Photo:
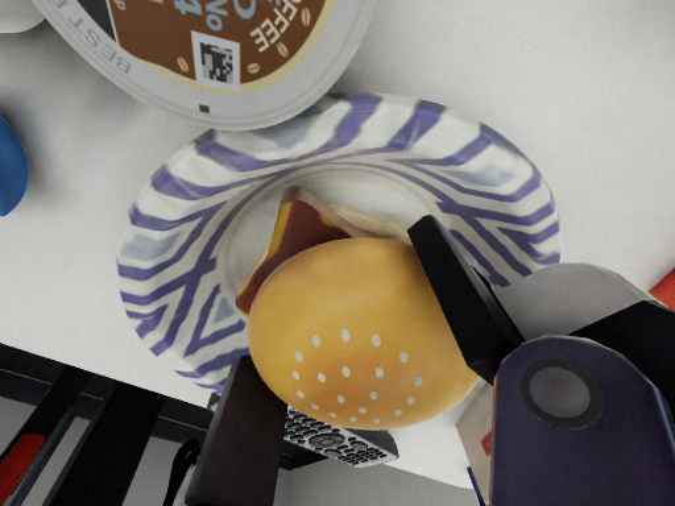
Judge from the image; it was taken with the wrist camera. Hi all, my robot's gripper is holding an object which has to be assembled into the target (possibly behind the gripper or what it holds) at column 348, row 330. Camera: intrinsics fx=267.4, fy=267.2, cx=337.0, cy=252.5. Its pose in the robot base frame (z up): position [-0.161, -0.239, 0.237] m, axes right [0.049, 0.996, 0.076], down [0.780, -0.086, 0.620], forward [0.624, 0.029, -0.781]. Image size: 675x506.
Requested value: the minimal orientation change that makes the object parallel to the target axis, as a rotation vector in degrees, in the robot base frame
[-8, 10, 0]

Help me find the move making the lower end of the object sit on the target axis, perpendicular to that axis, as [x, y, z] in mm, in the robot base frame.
[9.2, -4.2, 0.0]

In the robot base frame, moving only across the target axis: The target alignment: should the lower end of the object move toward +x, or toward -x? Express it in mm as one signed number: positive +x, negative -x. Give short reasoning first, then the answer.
Move to the right ≈ -5.0 mm, along [-0.08, 1.00, 0.00]
Move further from the camera ≈ 8.9 mm, along [1.00, 0.08, 0.00]
x: -5.0 × -0.08 + 8.9 × 1.0 = 9.3 mm
Answer: 9.3

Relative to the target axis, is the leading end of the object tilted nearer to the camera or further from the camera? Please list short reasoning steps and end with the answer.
If it were straight, the object would be seen about 56° from end-on
It's seen about 46° from end-on
Its rear end leans 56 - 46 = 10° nearer to the camera, so its leading end points further from the camera
Answer: Further

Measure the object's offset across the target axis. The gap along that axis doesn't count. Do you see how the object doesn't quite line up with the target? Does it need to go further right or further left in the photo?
It needs to go further left.

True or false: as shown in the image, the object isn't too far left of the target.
True

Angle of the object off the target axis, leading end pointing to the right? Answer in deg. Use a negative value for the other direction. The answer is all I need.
7

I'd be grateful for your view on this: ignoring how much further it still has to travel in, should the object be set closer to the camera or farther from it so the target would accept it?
farther

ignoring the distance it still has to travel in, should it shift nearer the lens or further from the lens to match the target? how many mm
further from the lens, 8.9 mm

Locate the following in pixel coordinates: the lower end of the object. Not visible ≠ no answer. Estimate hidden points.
(363, 334)

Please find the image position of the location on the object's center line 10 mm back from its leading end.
(364, 360)

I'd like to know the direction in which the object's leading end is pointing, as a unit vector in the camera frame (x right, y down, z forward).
[0.07, -0.48, 0.88]

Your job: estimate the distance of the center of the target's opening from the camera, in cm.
10.3 cm

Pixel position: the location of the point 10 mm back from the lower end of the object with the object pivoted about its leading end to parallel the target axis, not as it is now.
(369, 364)

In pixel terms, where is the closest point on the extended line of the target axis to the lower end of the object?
(351, 351)

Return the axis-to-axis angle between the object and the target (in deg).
13
